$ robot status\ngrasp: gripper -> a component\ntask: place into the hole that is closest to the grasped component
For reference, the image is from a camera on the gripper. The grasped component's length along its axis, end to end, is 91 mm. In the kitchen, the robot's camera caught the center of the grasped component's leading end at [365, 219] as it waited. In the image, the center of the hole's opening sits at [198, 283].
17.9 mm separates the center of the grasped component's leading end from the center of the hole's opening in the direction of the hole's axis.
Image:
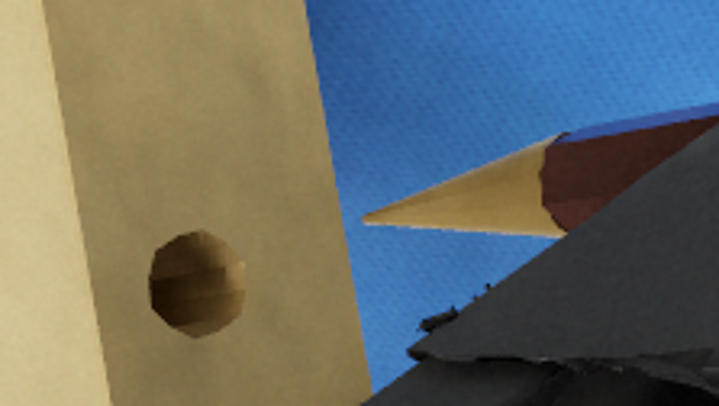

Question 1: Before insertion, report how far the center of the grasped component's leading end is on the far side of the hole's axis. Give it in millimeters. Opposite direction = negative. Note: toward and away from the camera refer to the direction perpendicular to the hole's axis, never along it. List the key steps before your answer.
Leading end at [365, 219], hole at [198, 283]
Gap along the axis ≈ 17.9 mm
Pushed straight in, it lands at [212, 252]
Its miss has a component of 19.8 px away from the camera
Scale that way ≈ 12.45 px/mm
Offset = 19.8 / 12.45 = 1.6 mm
So: +1.6
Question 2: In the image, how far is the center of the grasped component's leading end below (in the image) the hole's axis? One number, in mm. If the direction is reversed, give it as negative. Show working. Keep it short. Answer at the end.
Leading end at [365, 219], hole at [198, 283]
Gap along the axis ≈ 17.9 mm
Pushed straight in, it lands at [212, 252]
Its miss has a component of 28.4 px up in the image
Scale that way ≈ 13.44 px/mm
Offset = 28.4 / 13.44 = 2.1 mm
So: -2.1
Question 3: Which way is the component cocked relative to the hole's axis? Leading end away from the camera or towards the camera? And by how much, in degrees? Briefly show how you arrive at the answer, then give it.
If it were straight, the component would be seen about 38° from end-on
It's seen about 39° from end-on
Its tail end leans 39 - 38 = 1° away from the camera, so its leading end points towards the camera
So: towards, 1°
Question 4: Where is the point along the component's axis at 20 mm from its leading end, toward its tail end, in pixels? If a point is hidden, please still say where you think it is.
[579, 184]
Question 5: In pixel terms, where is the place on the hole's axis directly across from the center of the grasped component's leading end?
[352, 253]
